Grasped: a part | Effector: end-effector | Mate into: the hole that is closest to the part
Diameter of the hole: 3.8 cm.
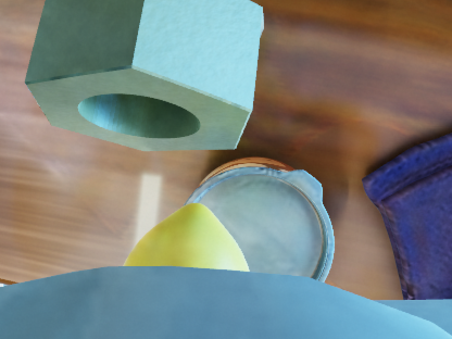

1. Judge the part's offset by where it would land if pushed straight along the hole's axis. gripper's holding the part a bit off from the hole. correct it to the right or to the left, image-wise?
to the left
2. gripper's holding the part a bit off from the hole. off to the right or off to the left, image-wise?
to the right
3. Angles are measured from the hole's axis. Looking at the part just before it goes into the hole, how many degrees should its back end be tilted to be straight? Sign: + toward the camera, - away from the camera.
+2°
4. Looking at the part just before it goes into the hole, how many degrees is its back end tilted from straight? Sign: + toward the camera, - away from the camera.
-2°
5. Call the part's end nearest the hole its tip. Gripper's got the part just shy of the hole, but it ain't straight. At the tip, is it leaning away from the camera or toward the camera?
Toward
